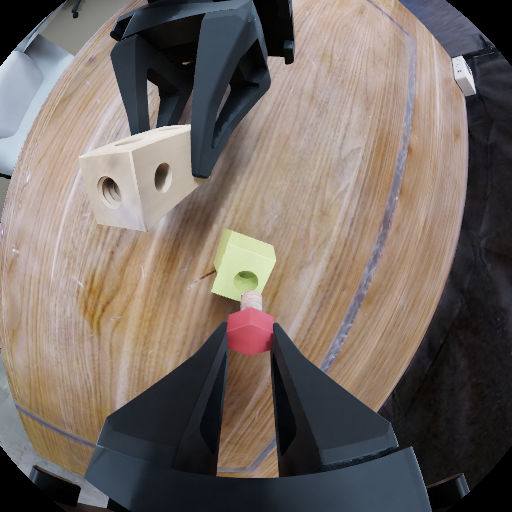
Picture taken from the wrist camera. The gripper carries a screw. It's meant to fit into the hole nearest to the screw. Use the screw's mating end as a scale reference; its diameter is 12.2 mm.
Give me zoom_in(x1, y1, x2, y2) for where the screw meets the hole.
zoom_in(190, 240, 300, 350)
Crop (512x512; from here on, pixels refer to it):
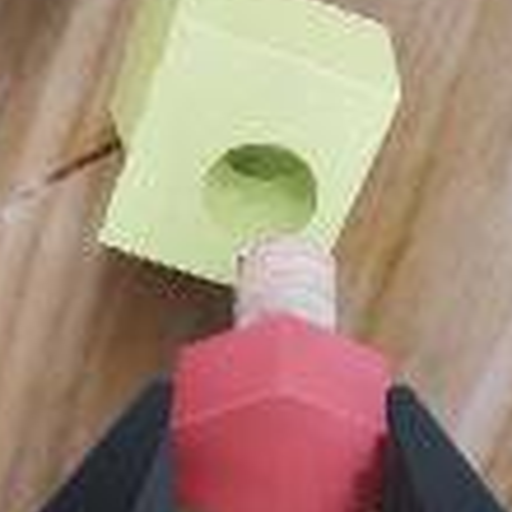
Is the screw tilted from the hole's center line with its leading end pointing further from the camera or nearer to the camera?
nearer
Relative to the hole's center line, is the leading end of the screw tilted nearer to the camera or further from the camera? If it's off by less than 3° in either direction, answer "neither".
nearer
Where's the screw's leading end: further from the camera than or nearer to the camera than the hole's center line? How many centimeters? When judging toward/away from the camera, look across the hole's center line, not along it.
0.0 cm
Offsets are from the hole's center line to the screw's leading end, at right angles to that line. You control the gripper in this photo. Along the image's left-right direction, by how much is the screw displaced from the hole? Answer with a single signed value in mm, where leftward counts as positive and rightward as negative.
-4 mm
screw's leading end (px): (286, 264)
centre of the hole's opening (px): (260, 194)
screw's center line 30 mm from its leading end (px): (280, 450)
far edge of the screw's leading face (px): (284, 299)
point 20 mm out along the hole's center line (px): (254, 271)
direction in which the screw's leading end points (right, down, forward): [0.00, -0.51, 0.86]
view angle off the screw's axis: 41°
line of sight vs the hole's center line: 29°
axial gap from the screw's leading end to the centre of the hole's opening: 1.9 cm
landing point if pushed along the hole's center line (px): (288, 193)
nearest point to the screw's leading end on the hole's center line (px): (254, 265)
